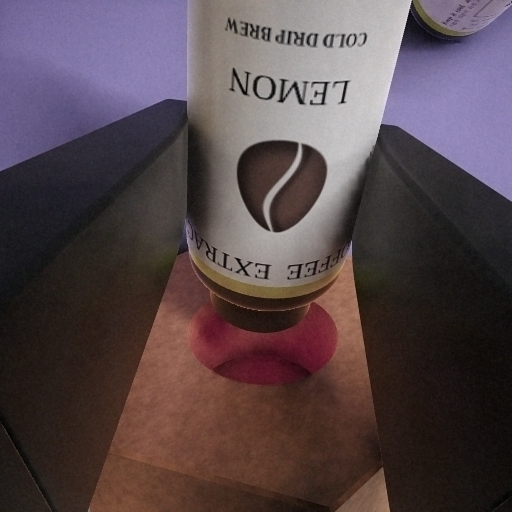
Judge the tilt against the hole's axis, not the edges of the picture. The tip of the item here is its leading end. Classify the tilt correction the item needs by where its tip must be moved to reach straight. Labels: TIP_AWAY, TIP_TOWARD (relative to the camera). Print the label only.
TIP_TOWARD
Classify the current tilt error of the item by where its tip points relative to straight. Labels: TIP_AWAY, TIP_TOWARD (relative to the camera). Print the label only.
TIP_AWAY
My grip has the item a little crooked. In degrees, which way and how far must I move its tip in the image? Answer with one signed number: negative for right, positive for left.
-3.9°
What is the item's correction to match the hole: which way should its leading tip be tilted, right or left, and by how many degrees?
Right, 3.9 degrees
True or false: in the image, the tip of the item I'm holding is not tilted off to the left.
False
